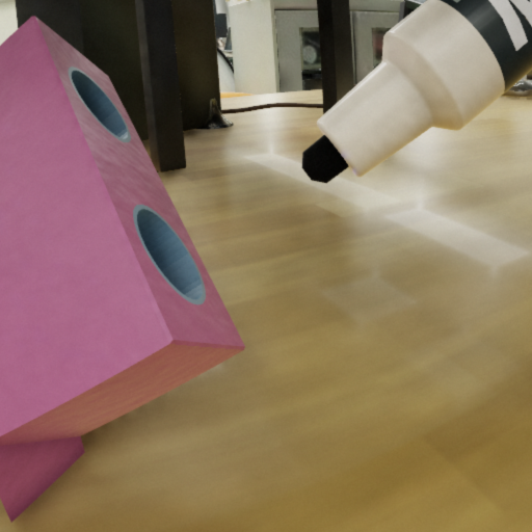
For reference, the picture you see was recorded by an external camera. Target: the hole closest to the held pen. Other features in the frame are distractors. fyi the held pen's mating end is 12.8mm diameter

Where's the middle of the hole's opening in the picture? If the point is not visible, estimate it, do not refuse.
[170, 253]
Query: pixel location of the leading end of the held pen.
[306, 173]
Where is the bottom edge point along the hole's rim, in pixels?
[200, 297]
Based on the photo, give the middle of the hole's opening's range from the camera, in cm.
8.6 cm
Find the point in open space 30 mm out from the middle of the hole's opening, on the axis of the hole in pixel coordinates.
[320, 152]
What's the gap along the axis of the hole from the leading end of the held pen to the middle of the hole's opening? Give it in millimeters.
26.2 mm
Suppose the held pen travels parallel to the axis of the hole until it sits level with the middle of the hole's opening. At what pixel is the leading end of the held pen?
[166, 267]
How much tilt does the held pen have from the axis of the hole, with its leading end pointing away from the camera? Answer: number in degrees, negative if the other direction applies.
+1
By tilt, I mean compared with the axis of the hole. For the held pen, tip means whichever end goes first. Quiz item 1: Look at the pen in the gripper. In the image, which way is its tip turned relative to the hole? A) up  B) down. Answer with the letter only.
B
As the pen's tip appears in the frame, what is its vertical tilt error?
Tip tilted down
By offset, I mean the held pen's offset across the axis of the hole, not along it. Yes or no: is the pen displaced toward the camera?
Yes
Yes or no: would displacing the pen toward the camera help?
No
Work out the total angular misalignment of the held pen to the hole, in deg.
4
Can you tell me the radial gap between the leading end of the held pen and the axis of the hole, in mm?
6.1
